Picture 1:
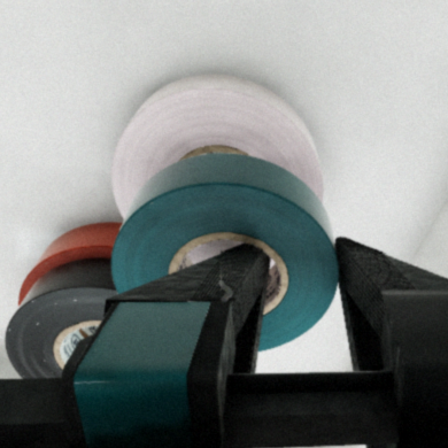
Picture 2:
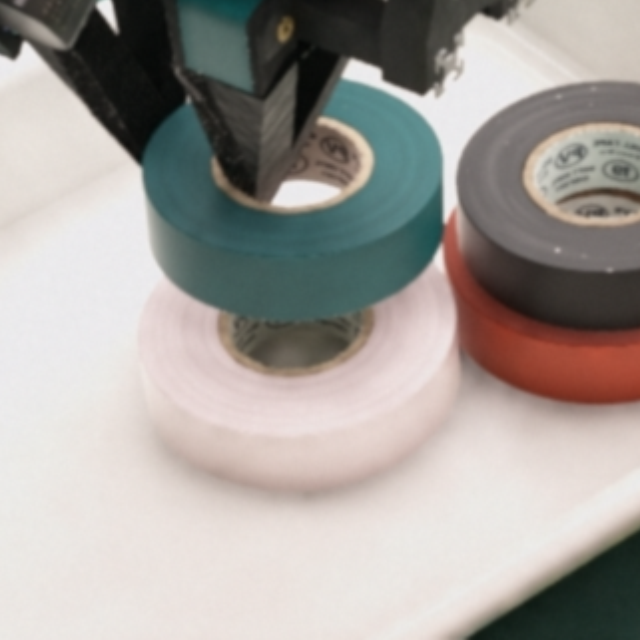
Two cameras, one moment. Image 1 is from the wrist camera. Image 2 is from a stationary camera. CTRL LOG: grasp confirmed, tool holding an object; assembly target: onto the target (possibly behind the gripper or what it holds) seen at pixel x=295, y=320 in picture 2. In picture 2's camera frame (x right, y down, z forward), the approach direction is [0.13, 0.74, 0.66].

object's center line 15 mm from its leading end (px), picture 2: x=292, y=175
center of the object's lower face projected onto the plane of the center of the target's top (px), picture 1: x=236, y=218
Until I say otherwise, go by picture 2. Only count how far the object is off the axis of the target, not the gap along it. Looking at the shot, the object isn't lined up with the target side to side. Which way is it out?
Right
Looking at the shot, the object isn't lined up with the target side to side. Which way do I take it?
Left
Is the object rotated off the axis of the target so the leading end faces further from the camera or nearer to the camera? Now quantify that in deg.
nearer, 3°
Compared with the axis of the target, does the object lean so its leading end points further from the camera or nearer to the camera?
nearer
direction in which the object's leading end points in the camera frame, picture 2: [0.08, 0.78, 0.62]
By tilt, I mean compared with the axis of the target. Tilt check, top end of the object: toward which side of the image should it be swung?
Left
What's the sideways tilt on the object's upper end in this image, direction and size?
Right, 3°
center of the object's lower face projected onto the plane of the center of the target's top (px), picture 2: x=302, y=289
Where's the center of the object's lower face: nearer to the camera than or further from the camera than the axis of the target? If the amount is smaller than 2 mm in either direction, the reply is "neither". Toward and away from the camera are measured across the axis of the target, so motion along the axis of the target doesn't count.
further
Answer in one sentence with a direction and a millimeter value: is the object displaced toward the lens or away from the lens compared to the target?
It is displaced 11 mm away from the lens.
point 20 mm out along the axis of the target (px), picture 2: x=288, y=258
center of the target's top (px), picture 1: x=221, y=194
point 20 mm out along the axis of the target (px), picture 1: x=217, y=220
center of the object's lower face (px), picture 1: x=233, y=246
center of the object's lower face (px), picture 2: x=295, y=225
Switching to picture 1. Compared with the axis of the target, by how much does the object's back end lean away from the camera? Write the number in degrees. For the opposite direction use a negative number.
4
